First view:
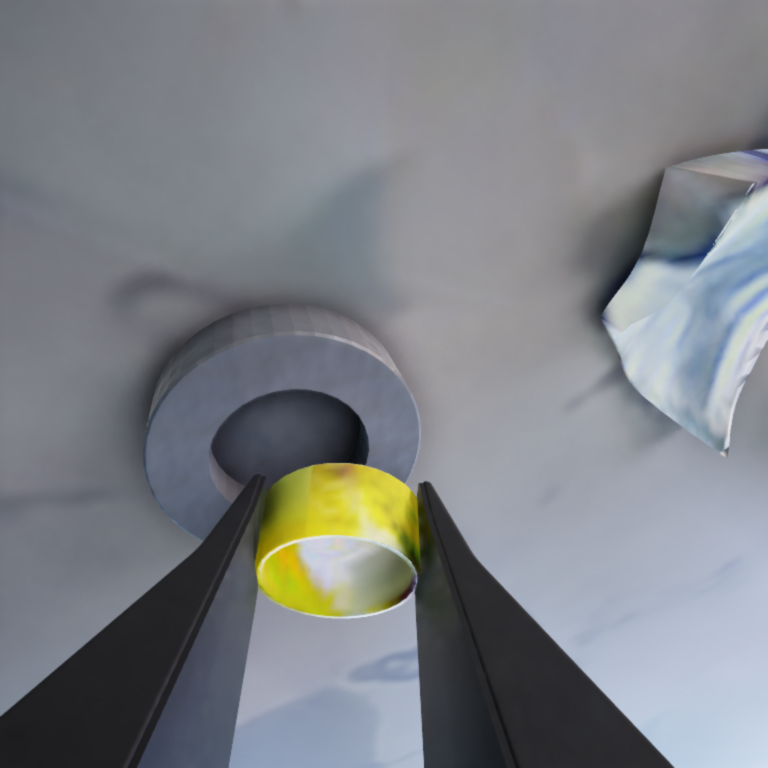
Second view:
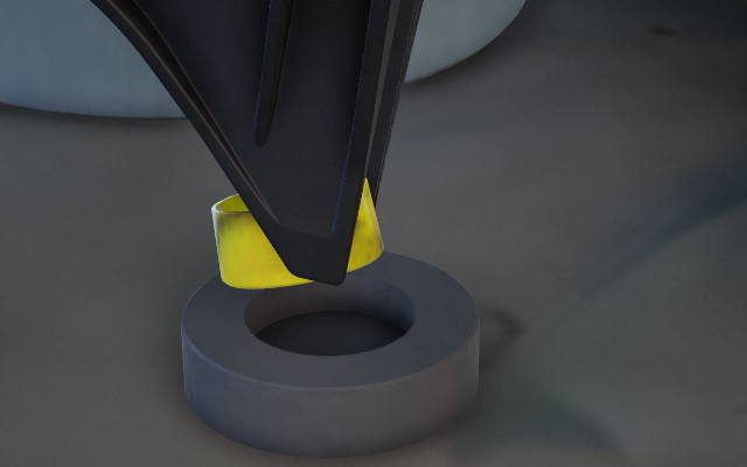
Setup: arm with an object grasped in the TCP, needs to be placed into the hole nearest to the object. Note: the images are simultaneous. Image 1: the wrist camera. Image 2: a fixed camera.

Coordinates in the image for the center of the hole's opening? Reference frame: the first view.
(291,457)

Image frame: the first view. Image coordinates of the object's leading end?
(342,511)

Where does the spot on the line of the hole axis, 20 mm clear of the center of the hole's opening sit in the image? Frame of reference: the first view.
(301,510)

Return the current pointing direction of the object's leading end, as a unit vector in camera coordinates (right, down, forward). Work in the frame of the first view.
[0.00, -0.65, 0.76]

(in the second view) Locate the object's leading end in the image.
(303,266)

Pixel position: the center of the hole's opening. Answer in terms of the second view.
(330,313)

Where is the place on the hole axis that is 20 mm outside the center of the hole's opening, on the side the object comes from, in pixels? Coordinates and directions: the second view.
(328,239)

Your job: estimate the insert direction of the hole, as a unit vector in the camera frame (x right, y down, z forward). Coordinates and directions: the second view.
[0.01, 0.90, 0.44]

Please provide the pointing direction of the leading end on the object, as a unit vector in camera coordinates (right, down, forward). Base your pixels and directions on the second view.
[0.18, 0.96, 0.19]

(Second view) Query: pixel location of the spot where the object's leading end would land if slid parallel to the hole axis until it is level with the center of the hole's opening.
(305,332)

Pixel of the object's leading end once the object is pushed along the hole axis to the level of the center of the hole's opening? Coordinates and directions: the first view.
(330,467)

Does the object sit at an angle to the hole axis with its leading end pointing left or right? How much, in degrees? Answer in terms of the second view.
right, 9°

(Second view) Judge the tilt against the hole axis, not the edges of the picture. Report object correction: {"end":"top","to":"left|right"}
{"end":"top","to":"right"}

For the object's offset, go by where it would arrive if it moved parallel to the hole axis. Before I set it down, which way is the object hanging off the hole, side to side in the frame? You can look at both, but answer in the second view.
Left

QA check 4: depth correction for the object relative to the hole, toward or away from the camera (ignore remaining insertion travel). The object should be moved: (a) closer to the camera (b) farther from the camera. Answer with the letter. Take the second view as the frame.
b

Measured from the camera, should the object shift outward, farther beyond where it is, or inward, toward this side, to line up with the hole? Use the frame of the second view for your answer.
Outward

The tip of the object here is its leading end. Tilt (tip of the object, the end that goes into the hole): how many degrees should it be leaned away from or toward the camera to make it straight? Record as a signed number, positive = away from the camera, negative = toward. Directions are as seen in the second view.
15°

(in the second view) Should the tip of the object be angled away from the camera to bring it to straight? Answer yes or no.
yes
